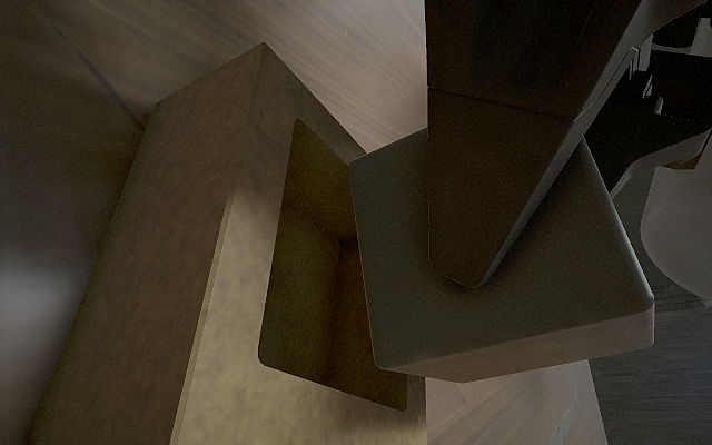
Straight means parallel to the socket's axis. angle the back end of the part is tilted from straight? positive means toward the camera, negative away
-3°
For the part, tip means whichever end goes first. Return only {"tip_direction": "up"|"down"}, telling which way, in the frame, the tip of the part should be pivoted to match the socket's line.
{"tip_direction": "up"}
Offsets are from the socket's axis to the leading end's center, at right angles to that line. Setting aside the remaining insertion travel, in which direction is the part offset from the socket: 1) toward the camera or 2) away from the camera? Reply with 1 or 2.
2
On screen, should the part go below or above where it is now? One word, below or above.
above
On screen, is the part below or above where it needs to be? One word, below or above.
below
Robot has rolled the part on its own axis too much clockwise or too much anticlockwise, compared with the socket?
anticlockwise
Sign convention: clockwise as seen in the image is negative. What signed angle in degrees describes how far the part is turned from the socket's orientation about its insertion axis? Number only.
8
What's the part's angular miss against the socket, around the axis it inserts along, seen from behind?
8 degrees counterclockwise
